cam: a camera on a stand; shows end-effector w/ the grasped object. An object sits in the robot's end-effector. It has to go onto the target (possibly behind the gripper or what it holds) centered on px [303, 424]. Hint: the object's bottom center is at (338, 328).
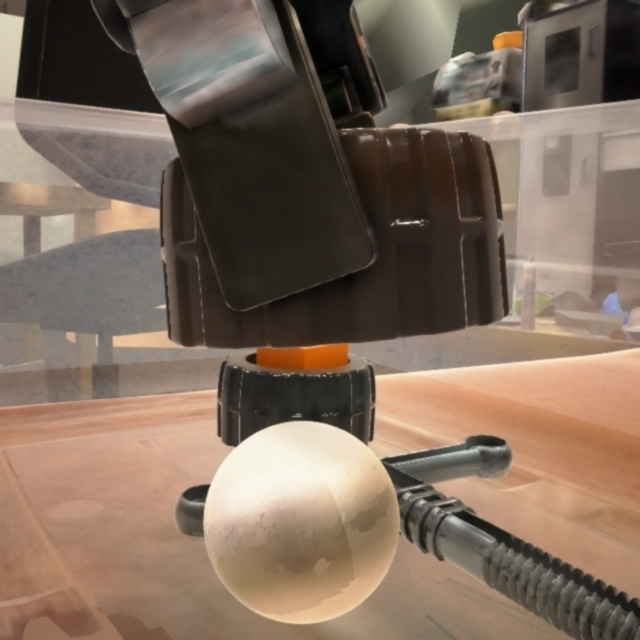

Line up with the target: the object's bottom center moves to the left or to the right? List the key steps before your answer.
Bottom at (338, 328), target at (303, 424)
Gap along the axis ≈ 18.1 mm
Pushed straight on, it lands at (336, 426)
Its miss has a component of 32.7 px to the right
Scale that way ≈ 5.38 px/mm
Offset = 32.7 / 5.38 = 6.1 mm
Final answer: Left
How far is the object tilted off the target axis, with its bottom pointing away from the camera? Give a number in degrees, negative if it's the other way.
0
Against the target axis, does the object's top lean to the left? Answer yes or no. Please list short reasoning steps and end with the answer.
Bottom at (338, 328)
10 mm back along its center line: (334, 274)
If it were straight, that would be at (339, 274)
The difference has a component of 5.3 px to the left
At about 5.49 px/mm, that's 5.3 / 5.49 = 1.0 mm
Its top leans asin(1.0 / 10) = 6° that way, so its bottom points to the right
Final answer: Yes
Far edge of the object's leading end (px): (335, 316)
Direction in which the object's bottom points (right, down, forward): [0.08, 0.99, 0.08]
